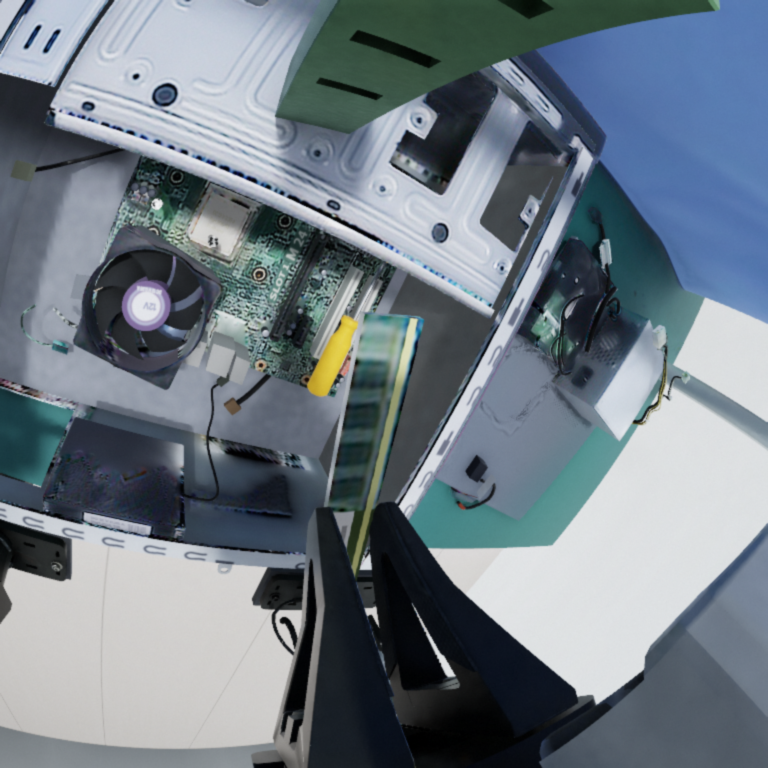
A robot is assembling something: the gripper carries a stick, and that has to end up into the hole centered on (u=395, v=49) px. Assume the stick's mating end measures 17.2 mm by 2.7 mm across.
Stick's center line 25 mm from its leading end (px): (374, 404)
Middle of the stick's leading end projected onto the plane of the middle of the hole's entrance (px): (453, 73)
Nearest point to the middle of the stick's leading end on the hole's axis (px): (333, 306)
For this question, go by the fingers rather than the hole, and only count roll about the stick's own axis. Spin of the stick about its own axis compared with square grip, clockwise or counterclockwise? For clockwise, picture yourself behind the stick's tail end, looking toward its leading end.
Clockwise
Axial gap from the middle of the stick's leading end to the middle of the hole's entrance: 64.9 mm
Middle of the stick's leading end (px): (393, 314)
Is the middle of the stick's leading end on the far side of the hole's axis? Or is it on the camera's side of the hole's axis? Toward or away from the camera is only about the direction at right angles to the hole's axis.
Far side
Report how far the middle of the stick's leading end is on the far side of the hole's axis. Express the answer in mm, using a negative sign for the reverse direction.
6.3
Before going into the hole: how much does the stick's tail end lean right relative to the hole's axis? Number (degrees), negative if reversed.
1.2
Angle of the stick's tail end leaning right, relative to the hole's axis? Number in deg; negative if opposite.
1.2
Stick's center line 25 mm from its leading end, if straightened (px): (372, 403)
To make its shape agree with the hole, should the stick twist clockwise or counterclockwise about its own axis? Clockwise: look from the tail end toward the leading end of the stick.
Counterclockwise
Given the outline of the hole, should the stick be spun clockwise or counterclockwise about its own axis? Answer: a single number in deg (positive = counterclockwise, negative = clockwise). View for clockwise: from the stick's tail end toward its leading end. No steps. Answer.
4.4
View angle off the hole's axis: 63.0 deg
